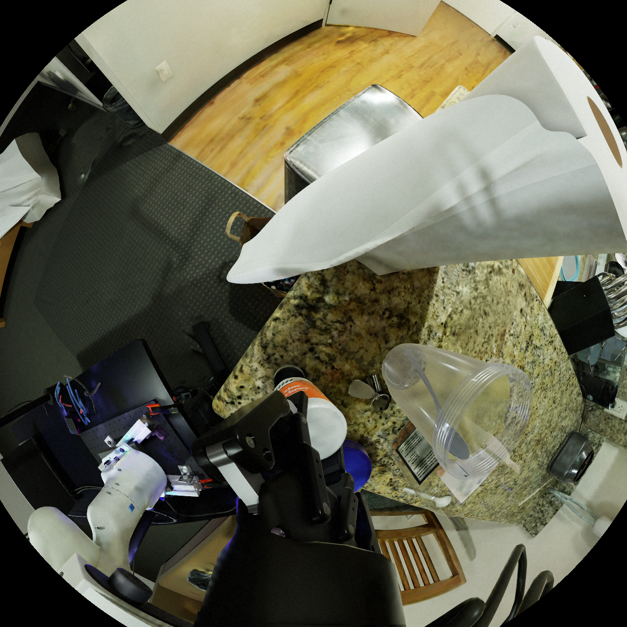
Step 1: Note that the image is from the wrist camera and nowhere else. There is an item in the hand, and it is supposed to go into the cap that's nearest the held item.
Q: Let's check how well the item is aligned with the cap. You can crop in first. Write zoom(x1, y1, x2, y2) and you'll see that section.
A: zoom(220, 320, 380, 480)
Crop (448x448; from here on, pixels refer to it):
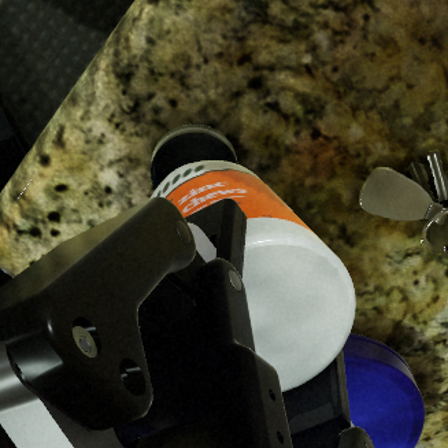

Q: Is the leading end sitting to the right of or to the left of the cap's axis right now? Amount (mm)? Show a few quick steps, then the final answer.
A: Leading end at [200, 206], cap at [194, 174]
Gap along the axis ≈ 36.6 mm
Pushed straight in, it lands at [198, 172]
Its miss has a component of 3.5 px to the right
Scale that way ≈ 2.23 px/mm
Offset = 3.5 / 2.23 = 1.6 mm
Answer: right, 1.6 mm

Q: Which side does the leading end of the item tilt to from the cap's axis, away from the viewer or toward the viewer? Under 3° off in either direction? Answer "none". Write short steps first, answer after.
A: Leading end at [200, 206]
50 mm back along its center line: [226, 251]
If it were straight, that would be at [203, 266]
The difference has a component of 12.5 px toward the viewer
At about 2.58 px/mm, that's 12.5 / 2.58 = 4.8 mm
Its back end leans asin(4.8 / 50) = 6° that way, so its leading end points away from the viewer
Answer: away

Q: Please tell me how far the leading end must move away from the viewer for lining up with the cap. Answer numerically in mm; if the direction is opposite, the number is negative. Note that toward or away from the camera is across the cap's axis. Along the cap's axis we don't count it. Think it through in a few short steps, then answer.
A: Leading end at [200, 206], cap at [194, 174]
Gap along the axis ≈ 36.6 mm
Pushed straight in, it lands at [198, 172]
Its miss has a component of 1.1 px toward the viewer
Scale that way ≈ 2.05 px/mm
Offset = 1.1 / 2.05 = 0.5 mm
Answer: 0.5
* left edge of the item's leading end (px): [154, 210]
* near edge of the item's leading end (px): [197, 162]
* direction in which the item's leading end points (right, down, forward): [-0.26, 0.00, 0.97]
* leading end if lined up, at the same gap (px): [196, 207]
